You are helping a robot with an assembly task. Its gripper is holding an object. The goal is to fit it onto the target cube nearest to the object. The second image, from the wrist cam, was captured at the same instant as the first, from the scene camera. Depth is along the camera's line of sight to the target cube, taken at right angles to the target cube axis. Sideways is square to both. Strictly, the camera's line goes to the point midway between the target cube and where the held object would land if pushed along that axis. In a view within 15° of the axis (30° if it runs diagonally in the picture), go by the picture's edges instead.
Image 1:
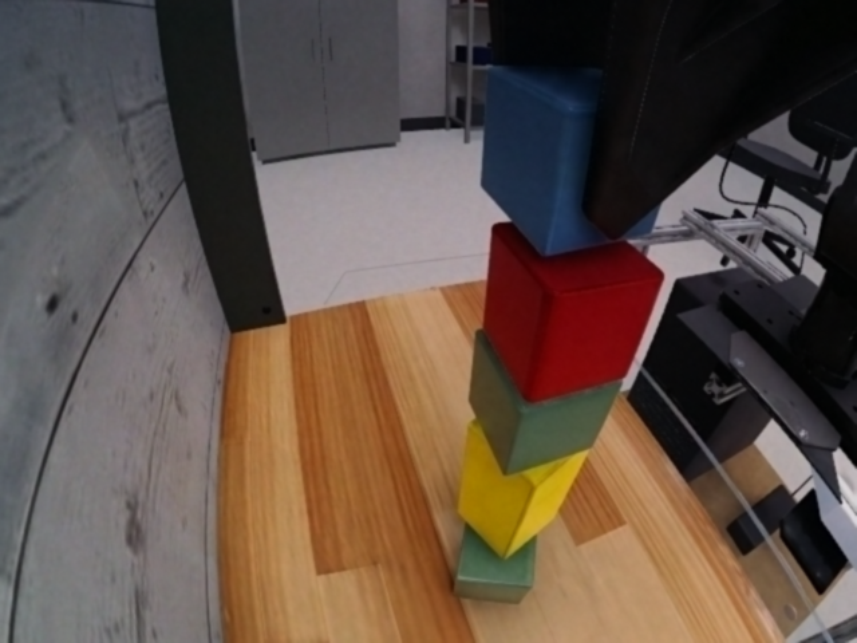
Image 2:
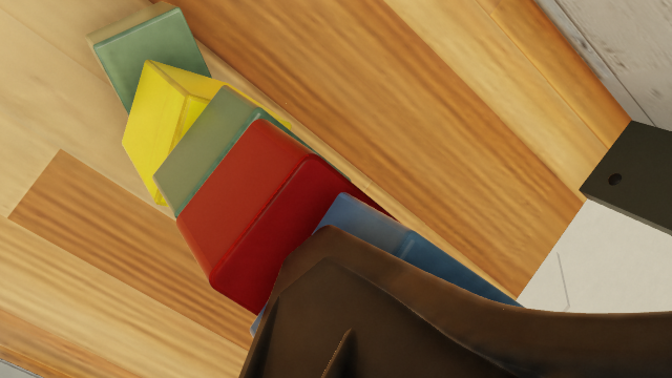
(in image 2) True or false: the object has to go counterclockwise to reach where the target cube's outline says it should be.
False.
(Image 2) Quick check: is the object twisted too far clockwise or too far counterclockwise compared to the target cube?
counterclockwise
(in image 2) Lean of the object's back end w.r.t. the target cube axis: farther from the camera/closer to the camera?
closer
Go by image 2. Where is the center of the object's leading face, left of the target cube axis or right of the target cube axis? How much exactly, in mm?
0 mm
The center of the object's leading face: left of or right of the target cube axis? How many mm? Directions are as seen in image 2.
0 mm
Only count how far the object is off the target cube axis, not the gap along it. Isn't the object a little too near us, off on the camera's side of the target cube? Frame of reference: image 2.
No
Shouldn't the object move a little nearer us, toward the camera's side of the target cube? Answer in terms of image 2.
Yes
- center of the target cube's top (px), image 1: (577, 246)
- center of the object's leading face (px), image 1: (564, 209)
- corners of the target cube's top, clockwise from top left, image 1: (487, 221), (594, 213), (671, 276), (551, 295)
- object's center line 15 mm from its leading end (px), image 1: (576, 148)
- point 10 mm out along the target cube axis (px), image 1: (585, 202)
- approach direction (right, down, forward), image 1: [0.00, 0.78, 0.63]
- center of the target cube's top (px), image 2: (317, 258)
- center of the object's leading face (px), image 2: (355, 297)
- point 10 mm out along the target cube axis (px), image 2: (339, 282)
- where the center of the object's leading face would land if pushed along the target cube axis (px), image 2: (345, 287)
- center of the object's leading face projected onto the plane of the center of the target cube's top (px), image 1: (561, 227)
